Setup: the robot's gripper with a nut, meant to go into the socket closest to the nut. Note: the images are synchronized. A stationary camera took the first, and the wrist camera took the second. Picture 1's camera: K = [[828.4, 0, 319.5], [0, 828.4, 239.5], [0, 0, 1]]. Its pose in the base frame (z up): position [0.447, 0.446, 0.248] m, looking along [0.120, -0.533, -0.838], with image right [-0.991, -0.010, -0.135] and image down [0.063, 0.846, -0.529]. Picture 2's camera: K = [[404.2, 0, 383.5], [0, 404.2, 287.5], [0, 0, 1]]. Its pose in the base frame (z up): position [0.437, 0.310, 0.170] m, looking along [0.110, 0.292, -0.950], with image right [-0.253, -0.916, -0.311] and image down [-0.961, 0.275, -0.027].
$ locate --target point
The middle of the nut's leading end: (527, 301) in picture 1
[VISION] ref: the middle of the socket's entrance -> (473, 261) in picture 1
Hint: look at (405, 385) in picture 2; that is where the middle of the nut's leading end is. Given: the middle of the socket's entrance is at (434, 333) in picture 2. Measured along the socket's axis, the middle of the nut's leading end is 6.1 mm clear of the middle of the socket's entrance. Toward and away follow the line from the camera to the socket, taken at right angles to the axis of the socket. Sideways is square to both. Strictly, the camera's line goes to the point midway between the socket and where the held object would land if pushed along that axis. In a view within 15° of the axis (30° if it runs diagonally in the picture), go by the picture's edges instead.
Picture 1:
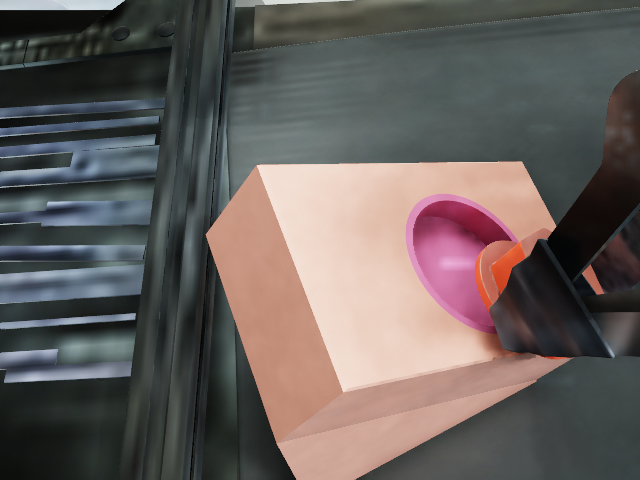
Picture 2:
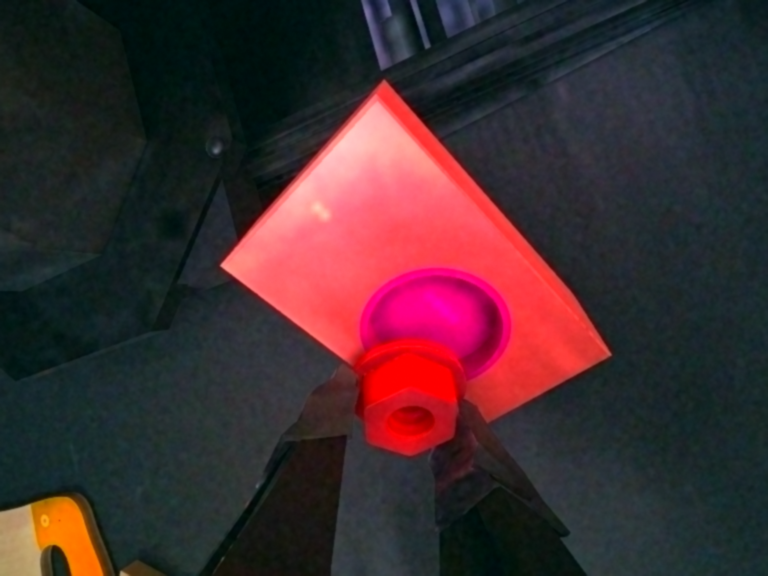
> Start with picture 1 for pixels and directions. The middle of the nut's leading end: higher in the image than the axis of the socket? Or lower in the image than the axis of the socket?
lower
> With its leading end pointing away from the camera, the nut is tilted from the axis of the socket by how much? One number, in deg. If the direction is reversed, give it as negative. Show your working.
If it were straight, the nut would be seen about 52° from end-on
It's seen about 57° from end-on
Its tail end leans 57 - 52 = 5° farther from the camera, so its leading end points closer to the camera
Answer: -5
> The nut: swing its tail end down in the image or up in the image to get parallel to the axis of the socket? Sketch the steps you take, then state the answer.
Leading end at (527, 301)
10 mm back along its center line: (554, 279)
If it were straight, that would be at (554, 282)
The difference has a component of 2.1 px up in the image
At about 4.14 px/mm, that's 2.1 / 4.14 = 0.5 mm
Its tail end leans asin(0.5 / 10) = 3° that way, so its leading end points down in the image
Answer: down
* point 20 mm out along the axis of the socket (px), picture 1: (522, 221)
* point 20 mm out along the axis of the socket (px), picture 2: (438, 385)
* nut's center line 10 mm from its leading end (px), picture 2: (409, 412)
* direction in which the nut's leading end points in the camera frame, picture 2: [-0.05, -0.52, 0.85]
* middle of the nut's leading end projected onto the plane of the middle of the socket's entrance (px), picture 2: (406, 370)
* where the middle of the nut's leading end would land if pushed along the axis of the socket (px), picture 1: (511, 311)
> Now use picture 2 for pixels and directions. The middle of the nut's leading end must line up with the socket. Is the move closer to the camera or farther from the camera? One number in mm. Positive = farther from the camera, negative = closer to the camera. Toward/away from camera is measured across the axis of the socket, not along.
-14.1
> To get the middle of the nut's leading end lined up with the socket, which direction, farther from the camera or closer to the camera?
closer
